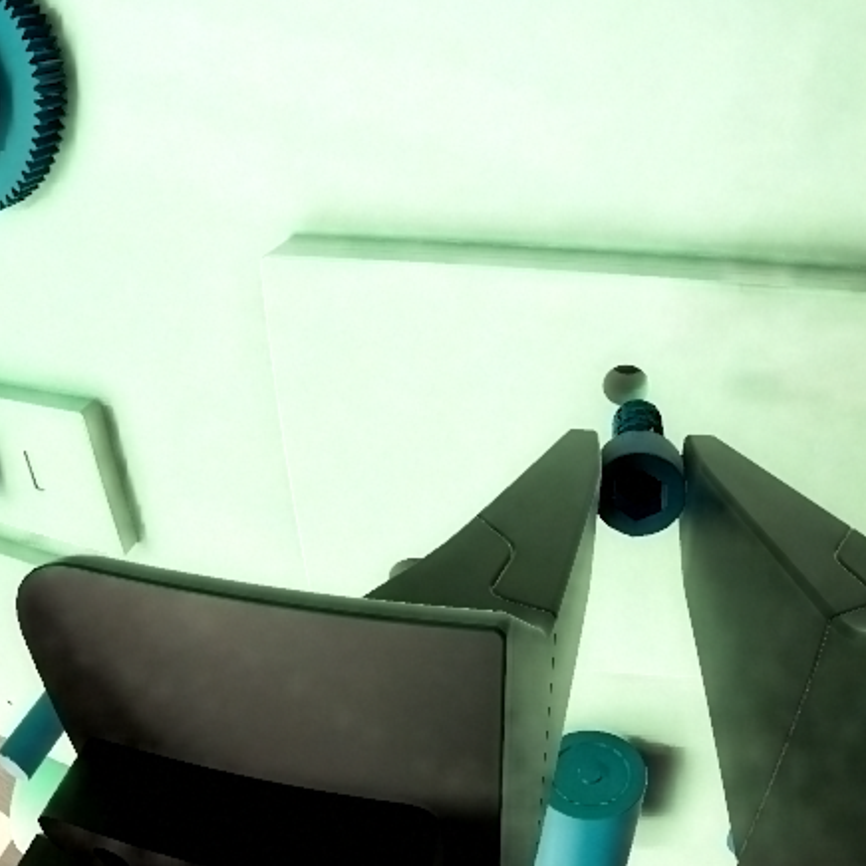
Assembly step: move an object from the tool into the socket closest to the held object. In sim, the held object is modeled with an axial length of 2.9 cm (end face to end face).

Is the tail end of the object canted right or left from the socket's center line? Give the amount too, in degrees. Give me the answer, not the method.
0.5° right

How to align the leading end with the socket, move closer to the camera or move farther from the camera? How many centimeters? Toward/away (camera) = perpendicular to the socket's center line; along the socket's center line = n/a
0.5 cm farther

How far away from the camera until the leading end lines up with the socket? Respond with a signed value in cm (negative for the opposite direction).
0.5

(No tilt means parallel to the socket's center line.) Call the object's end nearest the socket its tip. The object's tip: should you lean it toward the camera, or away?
toward

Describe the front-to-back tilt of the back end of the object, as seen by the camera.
Leaning toward the camera

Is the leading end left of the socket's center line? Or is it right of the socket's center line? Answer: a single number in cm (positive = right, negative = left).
0.2

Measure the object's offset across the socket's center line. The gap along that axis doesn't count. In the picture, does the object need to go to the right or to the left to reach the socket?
It needs to go to the left.
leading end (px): [637, 421]
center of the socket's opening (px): [626, 386]
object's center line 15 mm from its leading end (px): [637, 457]
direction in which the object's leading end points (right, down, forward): [0.14, -0.23, 0.96]

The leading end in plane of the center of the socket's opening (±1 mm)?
no
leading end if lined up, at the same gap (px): [623, 443]
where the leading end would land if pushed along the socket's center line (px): [638, 365]
